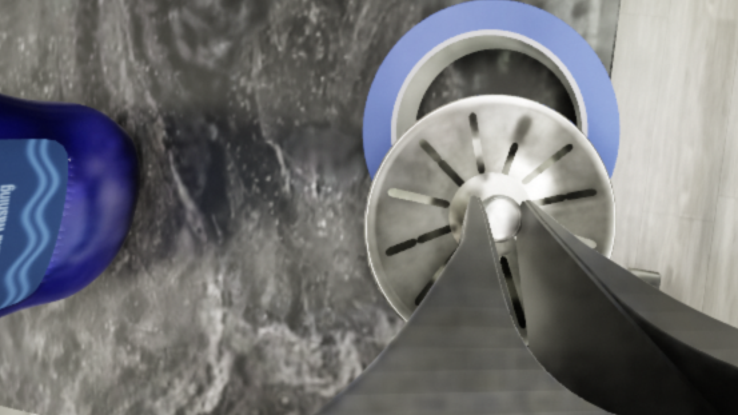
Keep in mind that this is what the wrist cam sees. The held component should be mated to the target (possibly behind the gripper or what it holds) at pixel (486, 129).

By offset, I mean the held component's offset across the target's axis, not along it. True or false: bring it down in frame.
False
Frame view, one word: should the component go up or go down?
up
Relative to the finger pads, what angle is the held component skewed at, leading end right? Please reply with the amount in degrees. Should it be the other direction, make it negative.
0
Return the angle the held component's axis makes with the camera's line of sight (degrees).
12°
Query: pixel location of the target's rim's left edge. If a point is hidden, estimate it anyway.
(394, 130)
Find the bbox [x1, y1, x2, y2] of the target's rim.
[396, 35, 581, 224]
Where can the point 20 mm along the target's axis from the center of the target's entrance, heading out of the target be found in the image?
(477, 128)
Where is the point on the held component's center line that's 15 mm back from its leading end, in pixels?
(498, 220)
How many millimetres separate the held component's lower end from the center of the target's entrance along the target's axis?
Hard to tell when looking along the axis: probably 9 to 26 mm. A look from the side would help.
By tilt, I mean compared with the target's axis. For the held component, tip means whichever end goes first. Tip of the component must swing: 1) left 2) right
2
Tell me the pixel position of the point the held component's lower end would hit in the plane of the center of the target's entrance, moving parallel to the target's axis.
(496, 206)
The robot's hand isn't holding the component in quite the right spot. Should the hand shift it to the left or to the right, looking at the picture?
It should shift it to the left.
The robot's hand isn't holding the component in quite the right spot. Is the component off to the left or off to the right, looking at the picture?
It's off to the right.
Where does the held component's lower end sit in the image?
(490, 213)
